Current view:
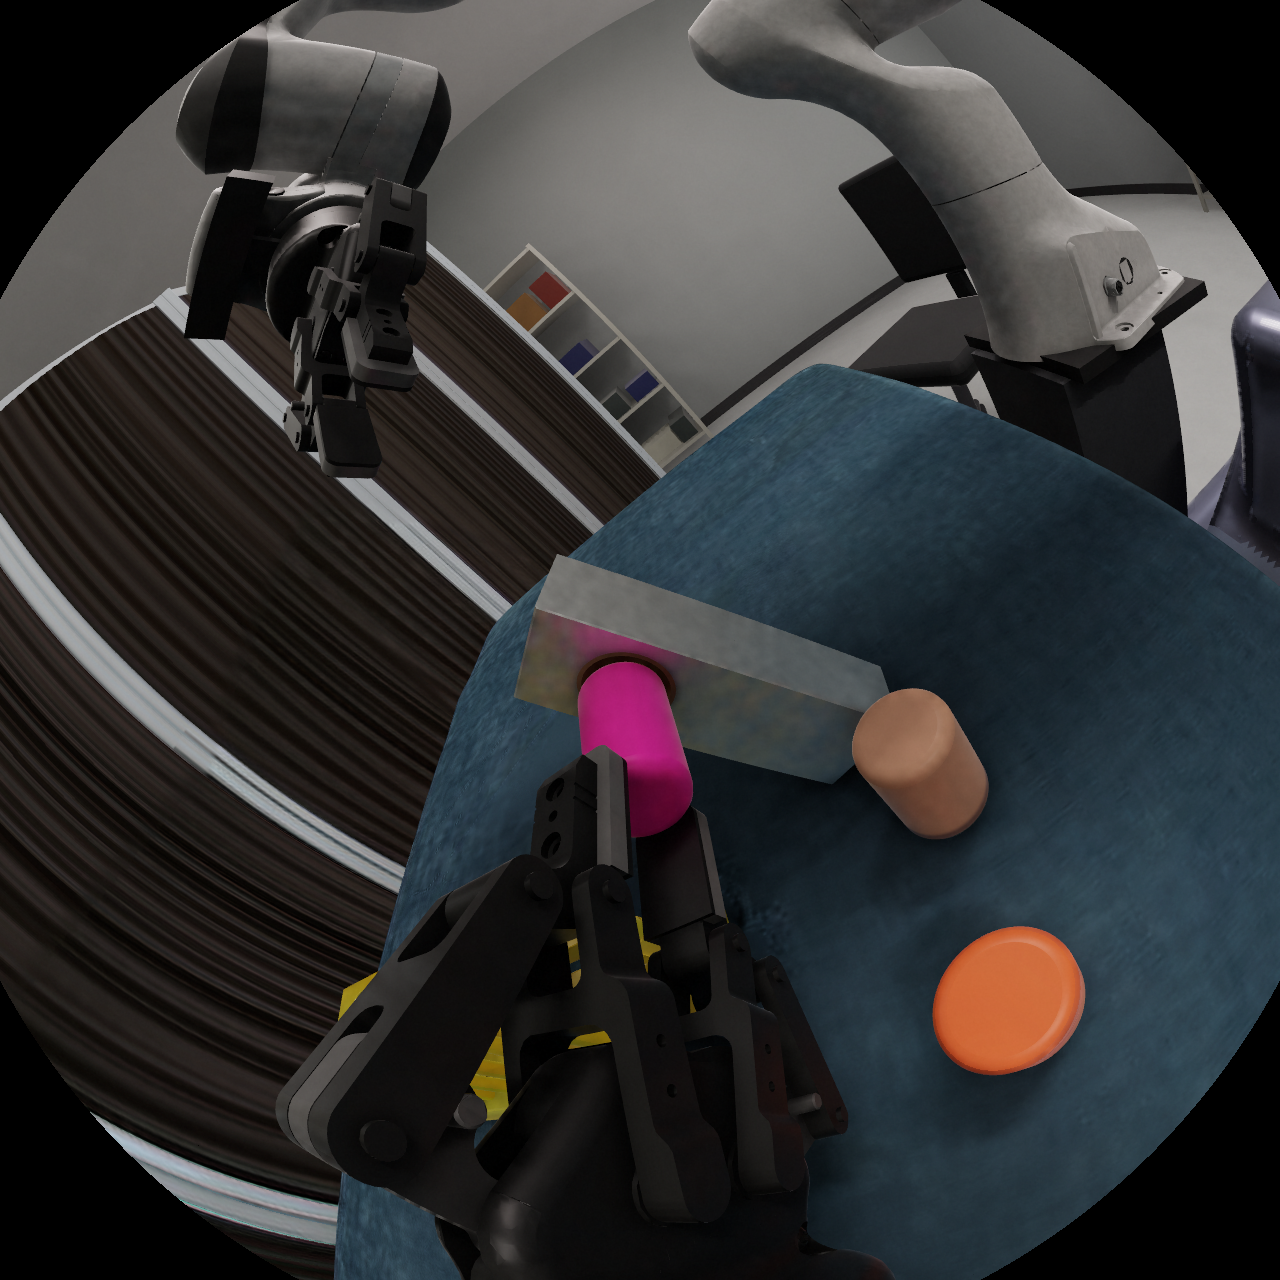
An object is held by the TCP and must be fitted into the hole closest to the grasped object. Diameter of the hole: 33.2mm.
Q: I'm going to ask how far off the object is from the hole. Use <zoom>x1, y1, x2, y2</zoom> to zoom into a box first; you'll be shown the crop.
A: <zoom>470, 530, 800, 860</zoom>
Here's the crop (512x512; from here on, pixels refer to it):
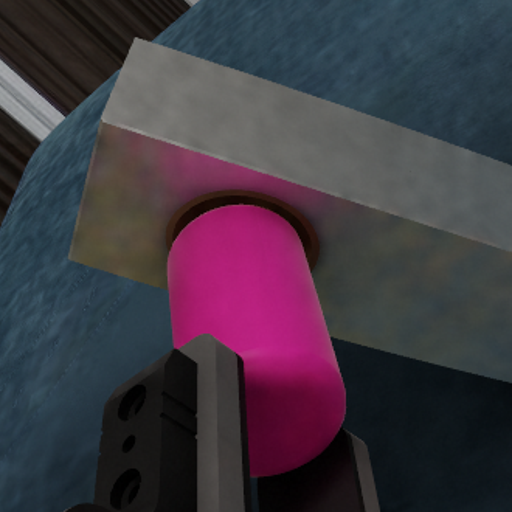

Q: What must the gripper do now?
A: Swing the object's rear end 13° to the left and 18° further from the camera, pivoting on its leading end. Shift the object 1 mm to the right and 2 mm further from the camera. Then push it straight in.
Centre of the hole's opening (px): [241, 246]
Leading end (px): [235, 265]
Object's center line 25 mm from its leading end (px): [252, 329]
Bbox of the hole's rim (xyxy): [172, 195, 311, 290]
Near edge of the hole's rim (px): [249, 196]
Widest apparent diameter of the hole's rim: 140 px
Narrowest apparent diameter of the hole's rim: 93 px
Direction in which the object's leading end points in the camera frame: [-0.17, -0.42, 0.89]
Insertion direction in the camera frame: [0.09, -0.66, 0.75]
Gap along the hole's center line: 8 mm
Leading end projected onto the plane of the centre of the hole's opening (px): [239, 241]
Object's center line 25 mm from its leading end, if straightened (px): [221, 353]
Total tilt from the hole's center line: 22°
